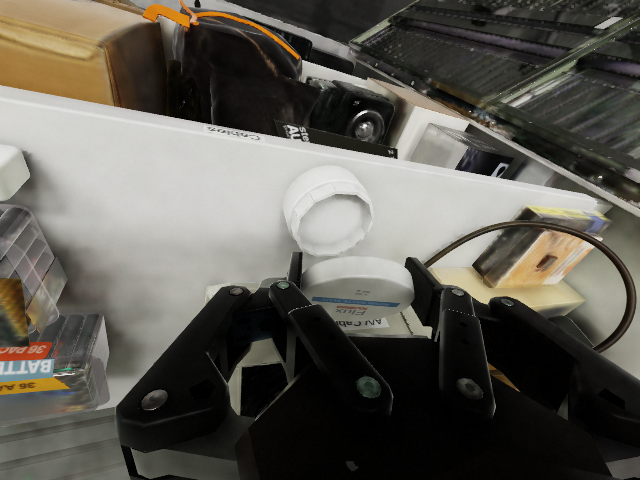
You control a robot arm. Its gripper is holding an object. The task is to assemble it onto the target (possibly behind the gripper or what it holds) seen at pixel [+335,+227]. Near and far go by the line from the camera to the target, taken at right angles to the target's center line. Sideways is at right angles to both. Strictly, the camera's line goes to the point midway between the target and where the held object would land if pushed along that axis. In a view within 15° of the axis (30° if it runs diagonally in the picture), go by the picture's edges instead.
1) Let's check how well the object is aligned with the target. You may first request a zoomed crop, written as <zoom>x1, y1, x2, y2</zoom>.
<zoom>190, 160, 440, 410</zoom>
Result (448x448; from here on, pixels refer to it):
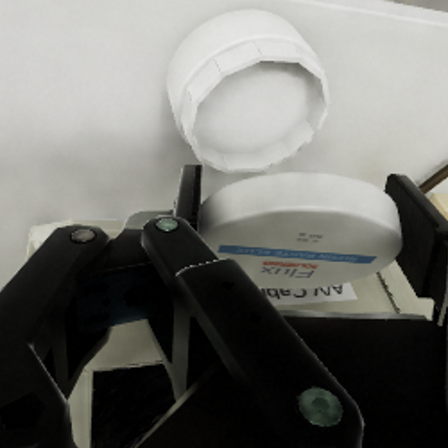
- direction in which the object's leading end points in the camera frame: [0.01, -0.82, 0.57]
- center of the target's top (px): (260, 120)
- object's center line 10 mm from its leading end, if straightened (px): (305, 245)
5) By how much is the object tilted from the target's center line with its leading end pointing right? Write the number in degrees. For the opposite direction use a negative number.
19.9
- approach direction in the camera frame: [-0.28, -0.66, 0.69]
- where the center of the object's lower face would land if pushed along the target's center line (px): (252, 133)
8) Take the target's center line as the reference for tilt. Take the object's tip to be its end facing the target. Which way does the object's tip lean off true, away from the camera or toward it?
Toward
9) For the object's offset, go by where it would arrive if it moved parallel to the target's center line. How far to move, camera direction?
5 mm toward the camera.
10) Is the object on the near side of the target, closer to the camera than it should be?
No
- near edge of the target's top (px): (235, 65)
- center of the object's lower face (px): (293, 220)
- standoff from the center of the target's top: 43 mm
